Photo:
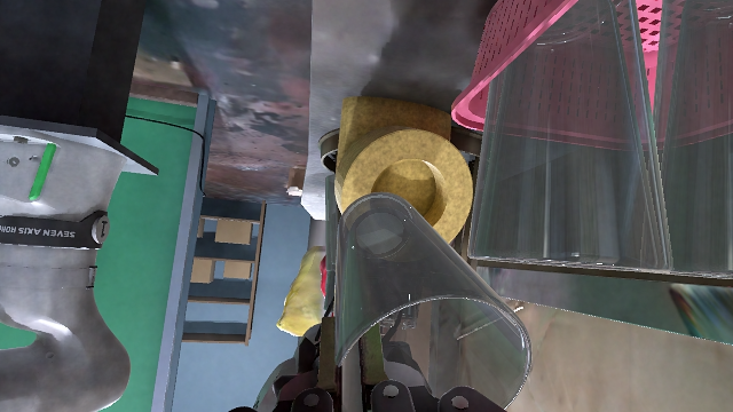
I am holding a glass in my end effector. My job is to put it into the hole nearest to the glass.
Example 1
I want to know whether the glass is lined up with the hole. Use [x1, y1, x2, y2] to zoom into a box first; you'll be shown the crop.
[90, 2, 500, 412]
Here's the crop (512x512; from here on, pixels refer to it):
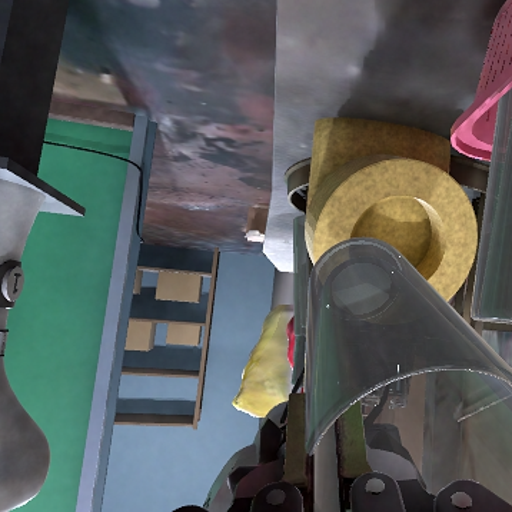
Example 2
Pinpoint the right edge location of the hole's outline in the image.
(446, 243)
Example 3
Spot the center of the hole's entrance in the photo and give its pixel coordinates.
(398, 245)
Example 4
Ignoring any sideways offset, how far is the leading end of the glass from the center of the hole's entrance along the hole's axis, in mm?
21.8 mm
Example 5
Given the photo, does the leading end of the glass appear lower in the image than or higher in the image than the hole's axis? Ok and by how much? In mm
Lower, 13.7 mm
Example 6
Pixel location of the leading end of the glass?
(359, 283)
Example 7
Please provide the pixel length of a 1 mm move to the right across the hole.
1.7
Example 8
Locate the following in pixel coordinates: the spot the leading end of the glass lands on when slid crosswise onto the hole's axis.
(410, 256)
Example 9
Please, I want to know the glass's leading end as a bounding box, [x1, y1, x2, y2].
[308, 236, 408, 326]
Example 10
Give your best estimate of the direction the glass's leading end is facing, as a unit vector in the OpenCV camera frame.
[-0.14, -0.39, 0.91]
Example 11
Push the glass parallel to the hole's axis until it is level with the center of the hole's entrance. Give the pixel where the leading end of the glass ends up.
(351, 271)
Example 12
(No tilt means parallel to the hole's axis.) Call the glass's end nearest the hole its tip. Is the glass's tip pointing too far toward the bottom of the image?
No
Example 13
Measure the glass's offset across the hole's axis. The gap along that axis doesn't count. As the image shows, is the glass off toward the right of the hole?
No
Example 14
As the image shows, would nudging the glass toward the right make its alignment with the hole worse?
No
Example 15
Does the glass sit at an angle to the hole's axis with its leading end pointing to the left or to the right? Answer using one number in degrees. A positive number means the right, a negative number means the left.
2.6
